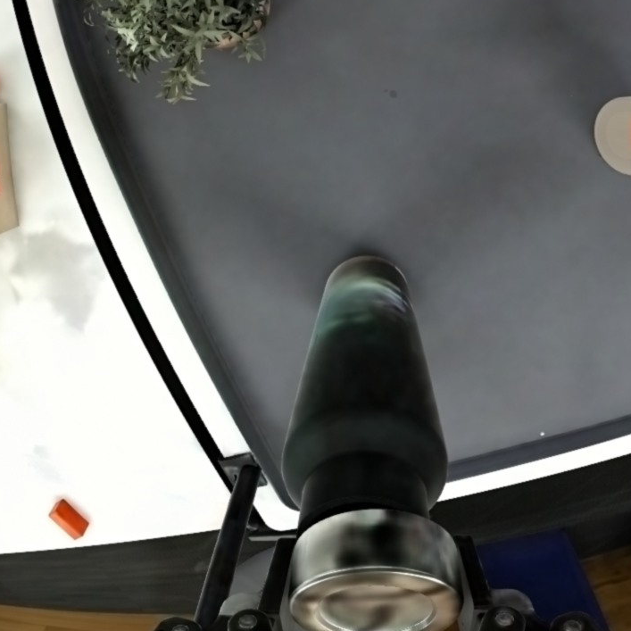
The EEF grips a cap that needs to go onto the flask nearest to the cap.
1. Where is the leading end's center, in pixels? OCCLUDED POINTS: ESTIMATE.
[375, 559]
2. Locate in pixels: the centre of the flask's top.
[364, 543]
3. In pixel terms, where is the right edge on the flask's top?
[432, 542]
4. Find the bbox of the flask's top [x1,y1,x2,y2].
[296, 496, 432, 581]
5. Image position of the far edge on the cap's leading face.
[374, 598]
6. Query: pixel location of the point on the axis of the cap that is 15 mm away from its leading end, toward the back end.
[375, 597]
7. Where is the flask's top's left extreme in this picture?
[295, 542]
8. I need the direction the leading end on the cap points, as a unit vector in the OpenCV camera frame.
[0.00, -0.62, 0.79]
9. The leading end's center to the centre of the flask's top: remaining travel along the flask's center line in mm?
7.0 mm
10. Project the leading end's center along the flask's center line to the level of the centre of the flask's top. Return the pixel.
[374, 544]
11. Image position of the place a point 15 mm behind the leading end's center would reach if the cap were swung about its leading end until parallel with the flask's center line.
[375, 596]
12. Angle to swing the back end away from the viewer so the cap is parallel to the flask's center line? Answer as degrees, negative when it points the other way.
-3
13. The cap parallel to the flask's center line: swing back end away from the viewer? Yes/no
No
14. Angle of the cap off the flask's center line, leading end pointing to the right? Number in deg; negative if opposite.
0
